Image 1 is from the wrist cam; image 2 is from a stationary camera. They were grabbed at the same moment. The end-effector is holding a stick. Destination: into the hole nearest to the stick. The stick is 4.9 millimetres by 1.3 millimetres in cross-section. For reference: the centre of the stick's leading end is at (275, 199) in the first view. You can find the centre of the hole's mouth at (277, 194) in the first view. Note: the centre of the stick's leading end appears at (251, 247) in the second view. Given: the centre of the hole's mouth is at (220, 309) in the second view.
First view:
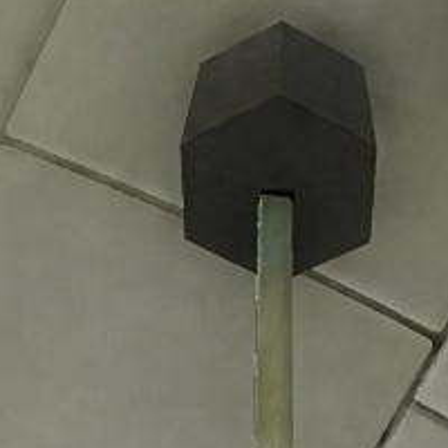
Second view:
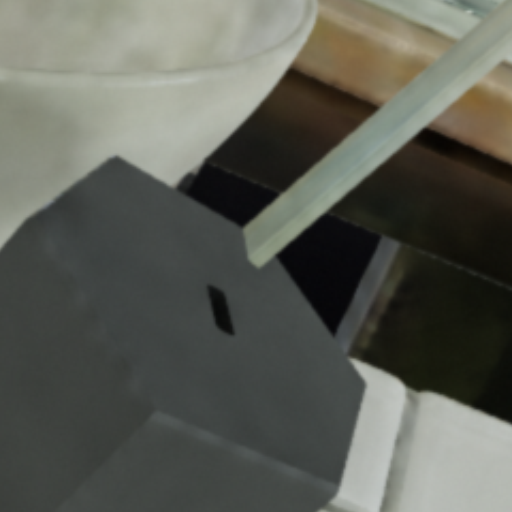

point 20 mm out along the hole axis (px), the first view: (275, 253)
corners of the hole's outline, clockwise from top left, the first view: (260, 189), (295, 189), (295, 200), (260, 199)
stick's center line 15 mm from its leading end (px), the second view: (394, 123)
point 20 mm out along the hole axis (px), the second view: (387, 141)
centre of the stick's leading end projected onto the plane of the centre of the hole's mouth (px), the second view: (199, 300)
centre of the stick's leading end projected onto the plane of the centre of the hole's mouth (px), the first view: (276, 182)
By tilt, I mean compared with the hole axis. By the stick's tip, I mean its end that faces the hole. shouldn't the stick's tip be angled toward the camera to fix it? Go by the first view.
no
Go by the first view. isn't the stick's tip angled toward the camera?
yes
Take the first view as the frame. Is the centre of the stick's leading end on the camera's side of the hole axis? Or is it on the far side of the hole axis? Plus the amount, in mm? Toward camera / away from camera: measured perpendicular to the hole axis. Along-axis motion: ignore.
2.3 mm to the camera's side
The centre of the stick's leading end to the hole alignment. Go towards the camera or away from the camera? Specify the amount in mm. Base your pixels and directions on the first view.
2.3 mm away
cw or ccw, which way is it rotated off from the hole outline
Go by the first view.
cw
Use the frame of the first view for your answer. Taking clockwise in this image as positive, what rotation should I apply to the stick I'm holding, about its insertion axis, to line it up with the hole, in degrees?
-8°
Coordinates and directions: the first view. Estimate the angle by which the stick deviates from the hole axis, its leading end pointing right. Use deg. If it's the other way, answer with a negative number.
-1
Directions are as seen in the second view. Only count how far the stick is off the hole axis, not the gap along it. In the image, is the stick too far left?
Yes
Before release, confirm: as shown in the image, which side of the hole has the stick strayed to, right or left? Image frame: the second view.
Left
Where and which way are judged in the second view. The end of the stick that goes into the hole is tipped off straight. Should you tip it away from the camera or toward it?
away
